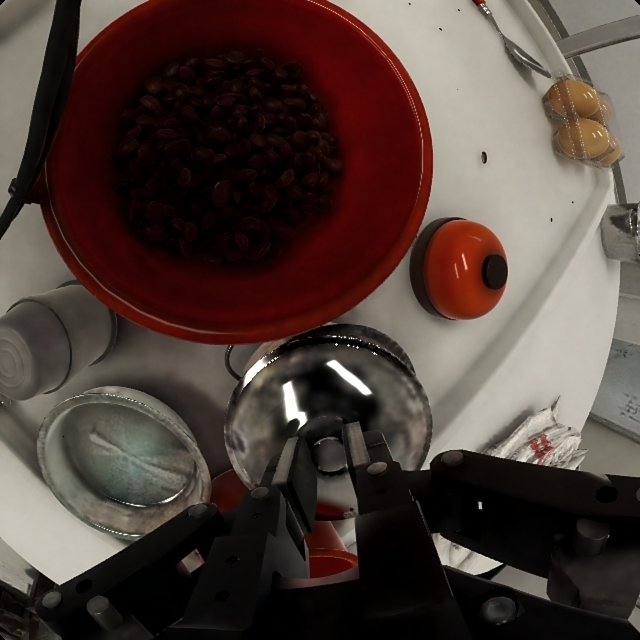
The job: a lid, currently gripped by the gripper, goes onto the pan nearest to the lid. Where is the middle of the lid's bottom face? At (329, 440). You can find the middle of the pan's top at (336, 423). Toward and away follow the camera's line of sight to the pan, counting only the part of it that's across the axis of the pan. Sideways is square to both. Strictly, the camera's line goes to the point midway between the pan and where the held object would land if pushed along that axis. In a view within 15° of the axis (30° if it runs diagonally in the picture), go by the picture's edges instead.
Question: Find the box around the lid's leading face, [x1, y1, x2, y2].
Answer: [224, 335, 431, 520]
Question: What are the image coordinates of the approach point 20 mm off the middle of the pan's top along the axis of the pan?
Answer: (354, 443)
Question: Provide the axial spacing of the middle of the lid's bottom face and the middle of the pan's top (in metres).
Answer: 0.0184
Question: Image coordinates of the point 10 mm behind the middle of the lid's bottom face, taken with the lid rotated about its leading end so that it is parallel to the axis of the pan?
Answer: (338, 453)
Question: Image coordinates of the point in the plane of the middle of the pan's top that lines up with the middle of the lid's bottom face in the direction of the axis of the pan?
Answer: (315, 421)
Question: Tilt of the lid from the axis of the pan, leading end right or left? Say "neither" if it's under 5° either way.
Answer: Right
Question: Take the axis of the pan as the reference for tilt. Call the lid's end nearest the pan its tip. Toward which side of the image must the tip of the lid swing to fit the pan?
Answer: Left
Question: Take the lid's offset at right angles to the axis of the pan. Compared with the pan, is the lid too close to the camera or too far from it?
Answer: Too close
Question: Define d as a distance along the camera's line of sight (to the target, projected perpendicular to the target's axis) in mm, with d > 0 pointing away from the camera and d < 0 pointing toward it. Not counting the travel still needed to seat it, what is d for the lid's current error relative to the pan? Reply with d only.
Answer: -8.5
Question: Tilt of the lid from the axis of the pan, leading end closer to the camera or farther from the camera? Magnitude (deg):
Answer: 16° farther
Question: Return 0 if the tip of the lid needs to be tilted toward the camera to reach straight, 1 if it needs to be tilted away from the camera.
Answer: 0
